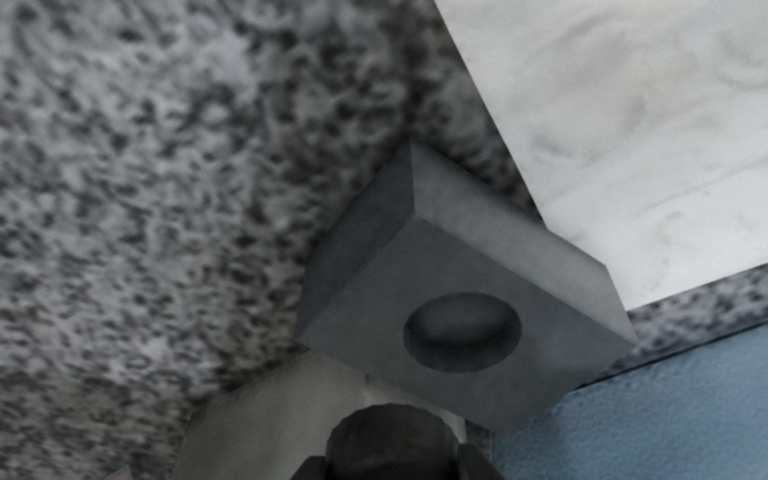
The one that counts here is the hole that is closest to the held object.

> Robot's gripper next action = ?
Tilt the held object's back end 10 deg farther from the camera, pivoting on its leading end. Shift the held object 16.2 mm right and 1.7 mm farther from the camera. Then push it straight in.
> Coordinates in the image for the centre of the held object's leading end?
[392, 450]
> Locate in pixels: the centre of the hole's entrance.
[462, 335]
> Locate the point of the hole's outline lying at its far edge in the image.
[462, 373]
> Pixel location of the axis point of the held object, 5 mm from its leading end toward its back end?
[392, 471]
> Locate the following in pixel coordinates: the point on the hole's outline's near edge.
[461, 291]
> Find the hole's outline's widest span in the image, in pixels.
120 px
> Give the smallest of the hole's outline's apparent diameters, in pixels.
81 px
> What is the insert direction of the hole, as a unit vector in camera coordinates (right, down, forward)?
[0.00, -0.62, 0.78]
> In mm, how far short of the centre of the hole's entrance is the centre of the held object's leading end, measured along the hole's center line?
29.7 mm
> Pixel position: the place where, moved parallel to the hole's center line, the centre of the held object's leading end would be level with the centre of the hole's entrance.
[391, 334]
